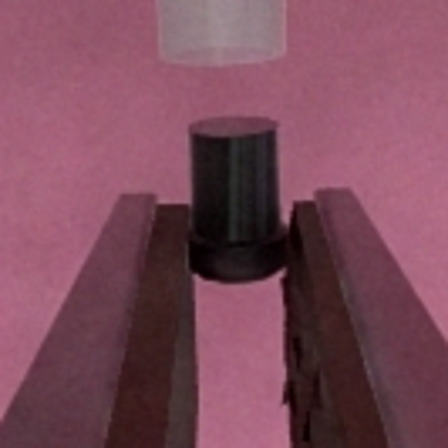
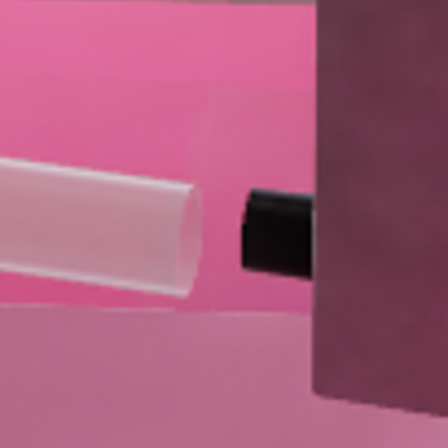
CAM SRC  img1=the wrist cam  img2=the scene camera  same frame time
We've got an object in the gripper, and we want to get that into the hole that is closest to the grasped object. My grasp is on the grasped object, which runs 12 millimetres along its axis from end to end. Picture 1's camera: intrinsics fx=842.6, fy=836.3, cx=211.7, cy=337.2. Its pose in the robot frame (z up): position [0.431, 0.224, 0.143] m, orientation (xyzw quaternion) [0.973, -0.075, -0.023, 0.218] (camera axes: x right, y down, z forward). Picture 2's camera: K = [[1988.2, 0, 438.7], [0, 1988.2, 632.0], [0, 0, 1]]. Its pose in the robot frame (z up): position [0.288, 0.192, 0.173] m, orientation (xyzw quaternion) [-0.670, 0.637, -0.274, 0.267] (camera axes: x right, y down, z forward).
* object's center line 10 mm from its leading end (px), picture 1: [237, 246]
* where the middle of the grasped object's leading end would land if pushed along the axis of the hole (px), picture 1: [231, 57]
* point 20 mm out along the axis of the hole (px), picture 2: [421, 274]
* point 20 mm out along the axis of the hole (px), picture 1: [229, 293]
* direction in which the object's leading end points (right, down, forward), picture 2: [-0.99, -0.14, 0.07]
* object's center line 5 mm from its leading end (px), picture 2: [307, 237]
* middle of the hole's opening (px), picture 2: [189, 241]

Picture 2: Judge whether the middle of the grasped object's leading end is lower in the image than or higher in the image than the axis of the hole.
higher

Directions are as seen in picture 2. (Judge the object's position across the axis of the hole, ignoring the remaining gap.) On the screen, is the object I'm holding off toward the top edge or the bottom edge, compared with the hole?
top
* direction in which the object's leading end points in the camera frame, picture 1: [-0.05, -0.89, -0.45]
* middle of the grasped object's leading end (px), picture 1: [232, 125]
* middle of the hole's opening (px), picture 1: [222, 54]
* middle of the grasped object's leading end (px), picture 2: [249, 229]
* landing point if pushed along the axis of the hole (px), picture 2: [191, 221]
